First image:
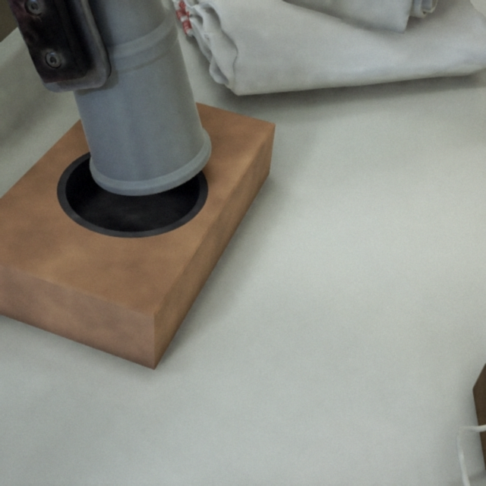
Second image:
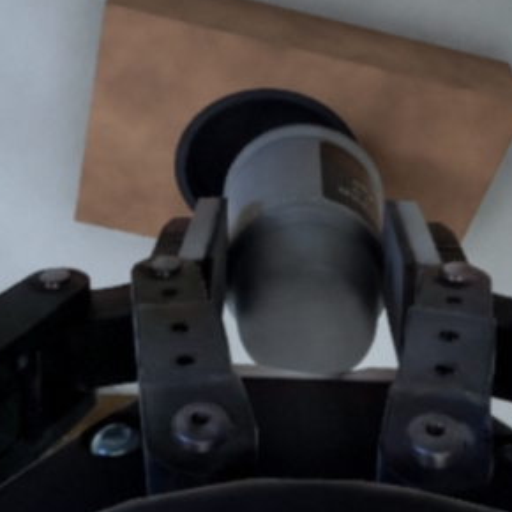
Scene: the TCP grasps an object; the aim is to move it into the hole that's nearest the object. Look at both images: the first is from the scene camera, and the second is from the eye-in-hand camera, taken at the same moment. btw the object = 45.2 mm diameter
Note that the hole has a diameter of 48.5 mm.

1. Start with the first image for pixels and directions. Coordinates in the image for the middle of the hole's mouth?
[133, 187]

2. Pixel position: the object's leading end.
[151, 158]

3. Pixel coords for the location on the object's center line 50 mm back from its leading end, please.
[116, 33]

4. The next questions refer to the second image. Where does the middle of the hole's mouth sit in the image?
[268, 172]

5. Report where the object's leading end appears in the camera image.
[302, 198]

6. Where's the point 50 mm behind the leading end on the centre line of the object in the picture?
[304, 280]

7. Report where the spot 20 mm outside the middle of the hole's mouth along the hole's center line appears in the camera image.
[265, 212]

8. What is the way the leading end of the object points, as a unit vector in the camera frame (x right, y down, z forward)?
[0.04, -0.37, 0.93]

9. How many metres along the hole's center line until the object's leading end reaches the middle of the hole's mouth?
0.0061 m

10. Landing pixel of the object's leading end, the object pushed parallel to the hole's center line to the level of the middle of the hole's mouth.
[302, 186]

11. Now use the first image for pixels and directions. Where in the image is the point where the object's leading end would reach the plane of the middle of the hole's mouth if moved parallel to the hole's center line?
[151, 171]

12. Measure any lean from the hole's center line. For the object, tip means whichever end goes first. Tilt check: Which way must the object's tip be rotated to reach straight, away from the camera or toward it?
The tip must be rotated 3° away from the camera.

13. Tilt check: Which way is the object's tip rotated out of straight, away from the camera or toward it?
The tip is rotated 3° toward the camera.

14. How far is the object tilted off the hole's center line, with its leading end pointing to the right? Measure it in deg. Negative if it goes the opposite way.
13

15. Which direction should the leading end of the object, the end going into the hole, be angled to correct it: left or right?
left

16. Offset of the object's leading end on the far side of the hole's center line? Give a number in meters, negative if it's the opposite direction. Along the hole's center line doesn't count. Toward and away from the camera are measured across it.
0.0088

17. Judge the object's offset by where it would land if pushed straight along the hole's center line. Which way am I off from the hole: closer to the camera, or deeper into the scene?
Deeper into the scene.

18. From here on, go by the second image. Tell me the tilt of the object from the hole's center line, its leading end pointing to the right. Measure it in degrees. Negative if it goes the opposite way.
0

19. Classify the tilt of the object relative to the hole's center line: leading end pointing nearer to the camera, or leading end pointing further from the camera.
further

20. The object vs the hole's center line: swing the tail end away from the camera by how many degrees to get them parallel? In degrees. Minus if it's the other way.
13
